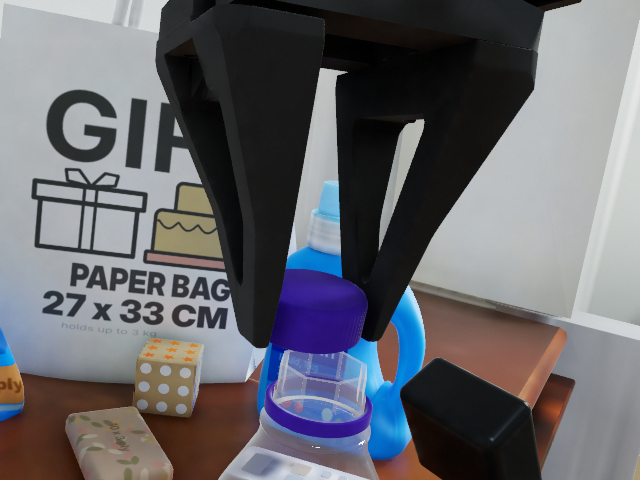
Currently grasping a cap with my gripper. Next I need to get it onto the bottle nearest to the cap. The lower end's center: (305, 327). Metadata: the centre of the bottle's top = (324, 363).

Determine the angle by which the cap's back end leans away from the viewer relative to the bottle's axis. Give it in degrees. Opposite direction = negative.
-7
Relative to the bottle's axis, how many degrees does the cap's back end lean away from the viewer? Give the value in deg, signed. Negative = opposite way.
-7
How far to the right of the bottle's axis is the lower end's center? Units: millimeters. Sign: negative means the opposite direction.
-6.4
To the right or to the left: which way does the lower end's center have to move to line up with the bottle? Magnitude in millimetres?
6.4 mm right
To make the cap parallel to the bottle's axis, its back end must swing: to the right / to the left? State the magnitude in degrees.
1 deg left
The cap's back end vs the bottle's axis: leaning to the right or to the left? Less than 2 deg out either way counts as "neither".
neither
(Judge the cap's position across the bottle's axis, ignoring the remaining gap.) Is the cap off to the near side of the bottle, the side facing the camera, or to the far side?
far
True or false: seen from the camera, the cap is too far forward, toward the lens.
False
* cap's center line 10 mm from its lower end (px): (311, 292)
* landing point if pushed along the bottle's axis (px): (301, 358)
